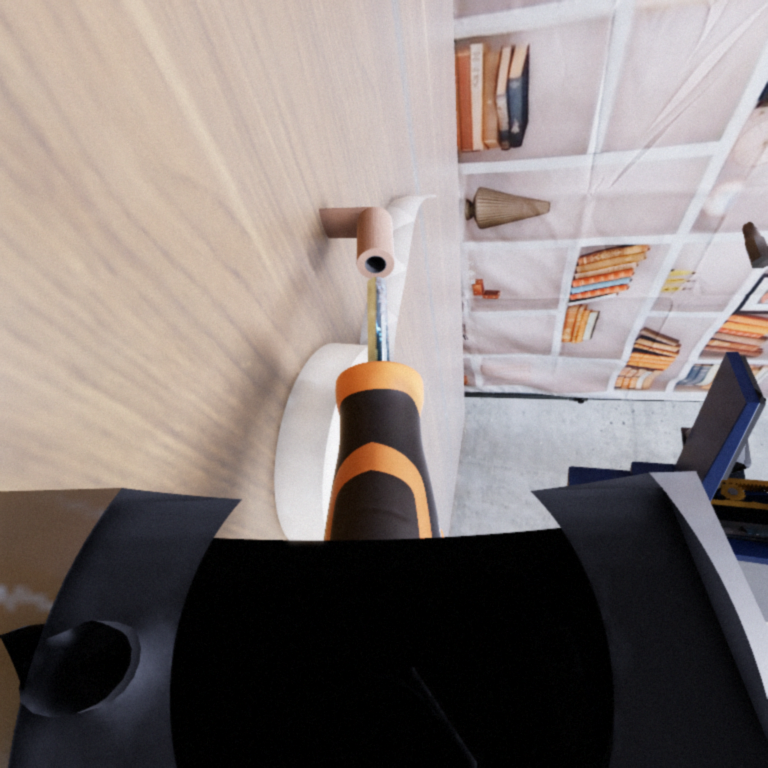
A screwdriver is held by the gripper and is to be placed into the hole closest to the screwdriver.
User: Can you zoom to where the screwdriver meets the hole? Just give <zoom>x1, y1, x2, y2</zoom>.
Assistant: <zoom>320, 240, 420, 340</zoom>
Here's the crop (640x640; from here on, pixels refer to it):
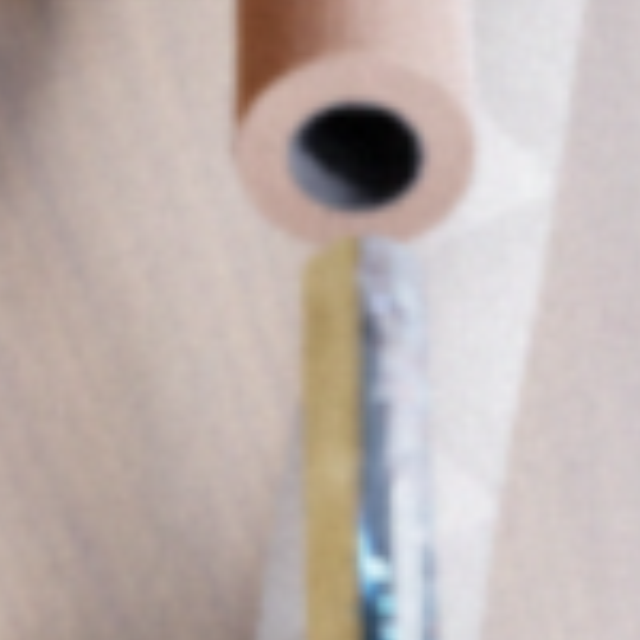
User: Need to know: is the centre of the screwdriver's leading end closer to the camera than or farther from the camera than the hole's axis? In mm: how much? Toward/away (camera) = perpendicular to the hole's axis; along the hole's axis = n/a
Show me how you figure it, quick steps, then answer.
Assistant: Leading end at [363, 278], hole at [356, 158]
Gap along the axis ≈ 11.5 mm
Pushed straight in, it lands at [360, 164]
Its miss has a component of 6.4 px farther from the camera
Scale that way ≈ 11.51 px/mm
Offset = 6.4 / 11.51 = 0.6 mm
=> 0.6 mm farther
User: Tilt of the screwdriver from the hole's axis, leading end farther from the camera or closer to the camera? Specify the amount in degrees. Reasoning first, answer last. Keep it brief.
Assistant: If it were straight, the screwdriver would be seen about 42° from end-on
It's seen about 46° from end-on
Its back end leans 46 - 42 = 4° farther from the camera, so its leading end points closer to the camera
=> 4° closer
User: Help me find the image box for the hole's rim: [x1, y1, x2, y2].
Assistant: [291, 105, 420, 209]
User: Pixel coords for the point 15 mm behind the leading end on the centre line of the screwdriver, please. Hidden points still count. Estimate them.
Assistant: [368, 450]
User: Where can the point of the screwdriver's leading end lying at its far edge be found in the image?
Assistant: [364, 321]
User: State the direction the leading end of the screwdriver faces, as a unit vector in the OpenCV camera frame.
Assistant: [-0.03, -0.87, 0.49]
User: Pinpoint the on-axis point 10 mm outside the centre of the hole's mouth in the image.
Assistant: [358, 256]
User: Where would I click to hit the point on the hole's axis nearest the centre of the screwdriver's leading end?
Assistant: [358, 271]
